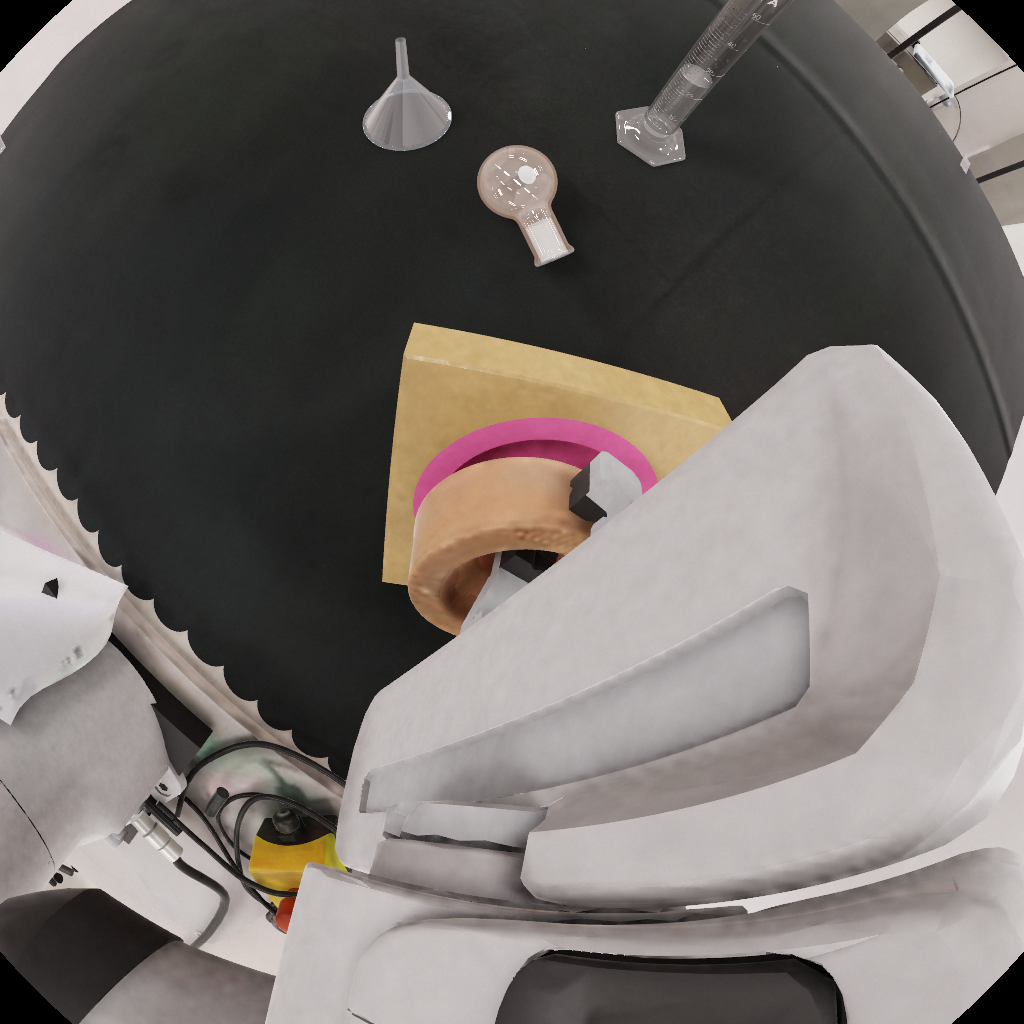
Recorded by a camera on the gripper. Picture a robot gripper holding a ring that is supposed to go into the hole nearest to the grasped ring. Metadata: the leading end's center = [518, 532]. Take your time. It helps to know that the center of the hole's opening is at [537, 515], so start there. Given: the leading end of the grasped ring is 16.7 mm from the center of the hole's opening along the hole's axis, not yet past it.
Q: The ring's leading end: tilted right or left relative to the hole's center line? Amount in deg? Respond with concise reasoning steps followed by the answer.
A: Leading end at [518, 532]
10 mm back along its center line: [519, 552]
If it were straight, that would be at [519, 553]
The difference has a component of 0.1 px right
At about 2.68 px/mm, that's 0.1 / 2.68 = 0.0 mm
Its rear end leans asin(0.0 / 10) = 0° that way
Final answer: 0 degrees

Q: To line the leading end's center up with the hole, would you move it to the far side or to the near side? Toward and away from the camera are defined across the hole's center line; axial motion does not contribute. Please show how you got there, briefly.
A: Leading end at [518, 532], hole at [537, 515]
Gap along the axis ≈ 16.7 mm
Pushed straight in, it lands at [517, 499]
Its miss has a component of 16.7 px to the near side
Scale that way ≈ 1.56 px/mm
Offset = 16.7 / 1.56 = 10.7 mm
Final answer: far side

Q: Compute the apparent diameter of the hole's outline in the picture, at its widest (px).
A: 199

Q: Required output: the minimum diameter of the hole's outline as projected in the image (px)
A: 130

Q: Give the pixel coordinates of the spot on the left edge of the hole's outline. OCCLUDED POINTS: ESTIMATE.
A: [438, 520]

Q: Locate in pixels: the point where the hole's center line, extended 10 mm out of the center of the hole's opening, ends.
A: [538, 534]
